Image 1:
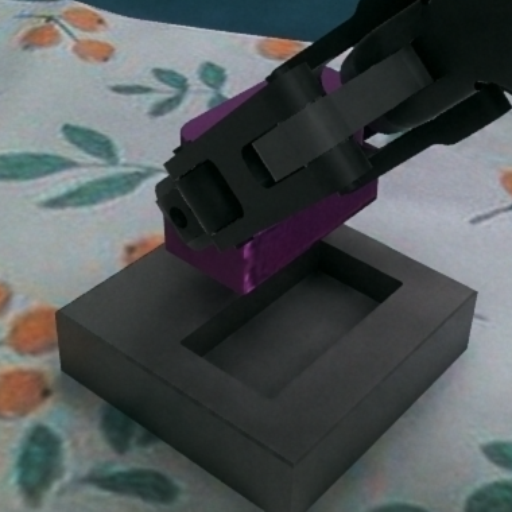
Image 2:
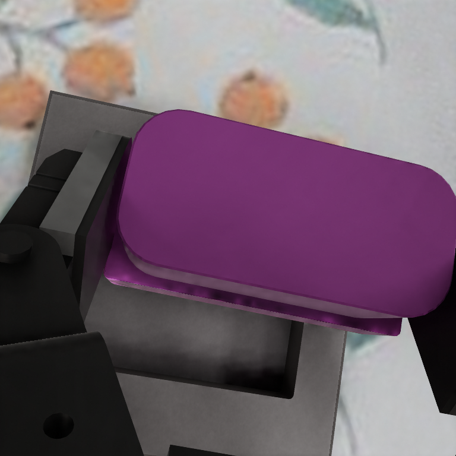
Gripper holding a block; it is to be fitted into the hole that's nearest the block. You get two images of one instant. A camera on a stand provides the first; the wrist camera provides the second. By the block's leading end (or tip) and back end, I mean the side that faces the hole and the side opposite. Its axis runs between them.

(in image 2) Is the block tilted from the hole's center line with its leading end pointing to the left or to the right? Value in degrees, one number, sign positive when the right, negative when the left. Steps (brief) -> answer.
Leading end at [252, 245]
30 mm back along its center line: [280, 223]
If it were straight, that would be at [283, 227]
The difference has a component of 2.6 px to the left
At about 5.05 px/mm, that's 2.6 / 5.05 = 0.5 mm
Its back end leans asin(0.5 / 30) = 1° that way, so its leading end points to the right
Answer: +1
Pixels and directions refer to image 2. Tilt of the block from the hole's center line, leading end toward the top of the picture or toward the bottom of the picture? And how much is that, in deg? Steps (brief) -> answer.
Leading end at [252, 245]
30 mm back along its center line: [280, 223]
If it were straight, that would be at [283, 227]
The difference has a component of 3.2 px toward the top of the picture
At about 5.12 px/mm, that's 3.2 / 5.12 = 0.6 mm
Its back end leans asin(0.6 / 30) = 1° that way, so its leading end points toward the bottom of the picture
Answer: down, 1°
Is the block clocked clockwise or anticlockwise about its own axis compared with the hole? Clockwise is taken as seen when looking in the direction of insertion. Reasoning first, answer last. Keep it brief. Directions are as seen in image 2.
Across its leading end, its midline runs from [124, 217] to [375, 271]
Matched to the hole, that would run from [123, 220] to [375, 268]
So it's rolled about 2° clockwise
Answer: clockwise
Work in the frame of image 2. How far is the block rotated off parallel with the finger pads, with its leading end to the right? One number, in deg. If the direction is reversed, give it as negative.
-1
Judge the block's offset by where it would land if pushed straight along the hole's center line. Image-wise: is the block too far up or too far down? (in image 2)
Too far up
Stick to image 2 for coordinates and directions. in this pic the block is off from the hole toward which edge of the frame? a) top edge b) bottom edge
a
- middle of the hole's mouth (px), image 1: [296, 311]
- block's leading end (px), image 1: [275, 222]
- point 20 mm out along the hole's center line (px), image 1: [299, 260]
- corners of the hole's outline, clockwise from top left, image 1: [178, 342], [318, 238], [404, 283], [269, 400]
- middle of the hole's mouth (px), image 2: [183, 315]
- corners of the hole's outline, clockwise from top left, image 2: [72, 229], [311, 273], [293, 399], [43, 360]
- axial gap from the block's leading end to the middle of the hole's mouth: 16.8 mm
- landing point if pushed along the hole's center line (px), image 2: [240, 252]
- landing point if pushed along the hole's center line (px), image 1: [273, 265]
